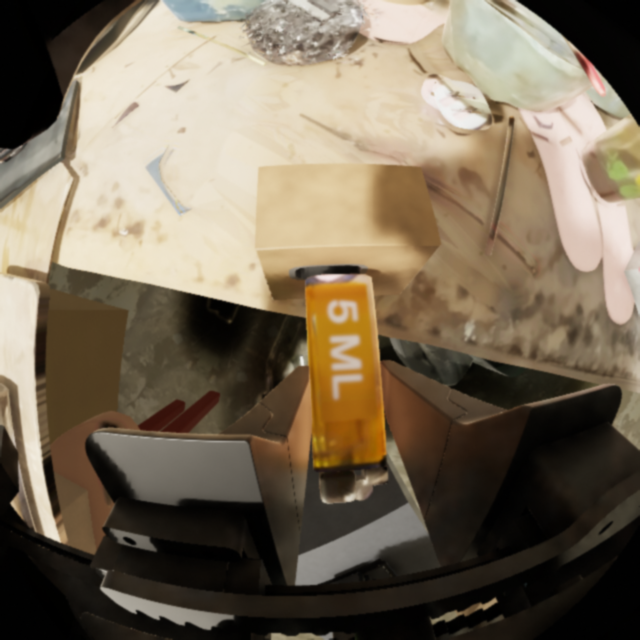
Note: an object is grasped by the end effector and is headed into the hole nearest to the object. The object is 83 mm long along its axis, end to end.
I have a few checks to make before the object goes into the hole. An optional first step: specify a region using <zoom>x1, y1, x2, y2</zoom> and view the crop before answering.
<zoom>180, 210, 510, 540</zoom>
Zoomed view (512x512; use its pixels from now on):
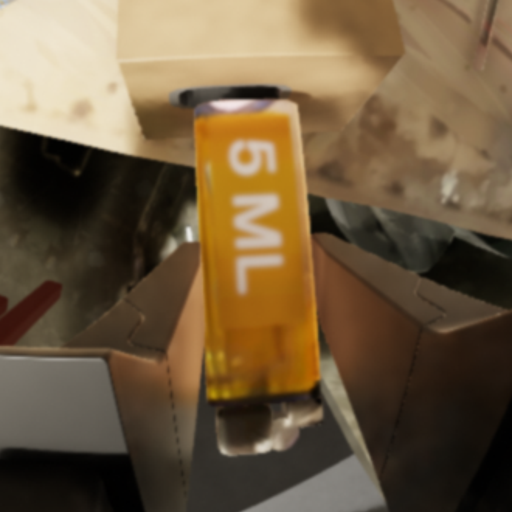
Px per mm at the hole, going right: 3.7
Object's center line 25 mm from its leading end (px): (252, 204)
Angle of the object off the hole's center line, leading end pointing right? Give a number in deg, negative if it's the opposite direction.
0.4
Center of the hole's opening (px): (230, 96)
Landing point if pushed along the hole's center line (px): (243, 86)
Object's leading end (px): (245, 107)
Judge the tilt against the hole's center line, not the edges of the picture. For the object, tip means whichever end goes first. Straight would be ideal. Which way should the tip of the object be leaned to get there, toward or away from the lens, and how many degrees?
Toward the lens, 1.8°
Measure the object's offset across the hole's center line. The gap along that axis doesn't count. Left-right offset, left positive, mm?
-3.7 mm
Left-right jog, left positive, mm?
3.7 mm
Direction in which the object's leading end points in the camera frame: [-0.05, -0.96, 0.27]
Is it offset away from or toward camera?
Toward
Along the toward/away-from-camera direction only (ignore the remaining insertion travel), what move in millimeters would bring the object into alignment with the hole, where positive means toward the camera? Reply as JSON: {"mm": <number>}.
{"mm": -6.1}
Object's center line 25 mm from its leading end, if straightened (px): (253, 205)
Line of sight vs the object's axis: 67.0°
